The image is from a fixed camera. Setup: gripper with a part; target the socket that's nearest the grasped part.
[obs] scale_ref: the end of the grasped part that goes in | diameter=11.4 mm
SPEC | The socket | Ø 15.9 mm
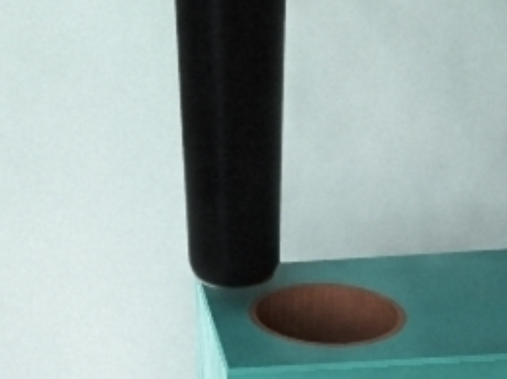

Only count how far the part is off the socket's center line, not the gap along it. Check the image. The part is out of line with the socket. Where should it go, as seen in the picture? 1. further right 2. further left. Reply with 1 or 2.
1
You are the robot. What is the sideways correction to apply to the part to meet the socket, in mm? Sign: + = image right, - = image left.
+10.7 mm
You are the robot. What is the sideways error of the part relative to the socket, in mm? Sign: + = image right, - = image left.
-10.7 mm
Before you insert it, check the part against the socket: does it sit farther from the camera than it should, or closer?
Farther
